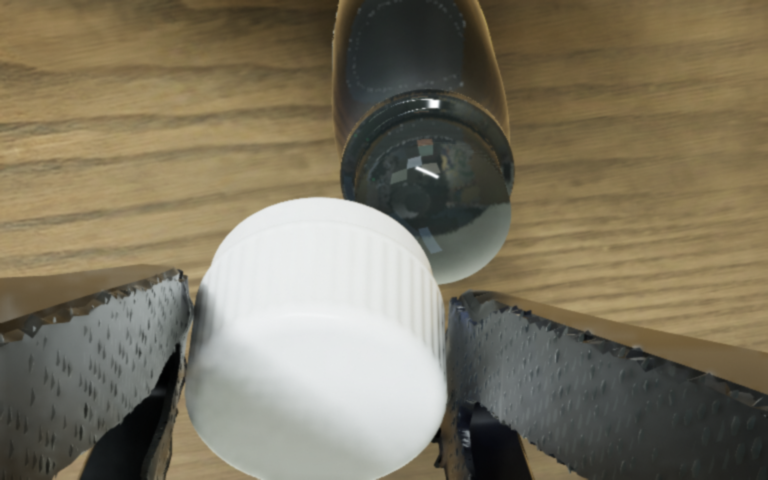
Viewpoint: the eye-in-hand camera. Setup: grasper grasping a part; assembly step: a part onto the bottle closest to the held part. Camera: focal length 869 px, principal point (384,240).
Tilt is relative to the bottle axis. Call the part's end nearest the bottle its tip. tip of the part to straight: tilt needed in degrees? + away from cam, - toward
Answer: +8.4°

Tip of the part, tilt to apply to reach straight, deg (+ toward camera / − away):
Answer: -8.4°

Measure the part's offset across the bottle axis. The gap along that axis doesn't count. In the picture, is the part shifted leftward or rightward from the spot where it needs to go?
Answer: It's shifted leftward.

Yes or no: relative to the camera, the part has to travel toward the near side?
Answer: No

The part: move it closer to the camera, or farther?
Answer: Farther

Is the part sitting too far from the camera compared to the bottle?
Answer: No
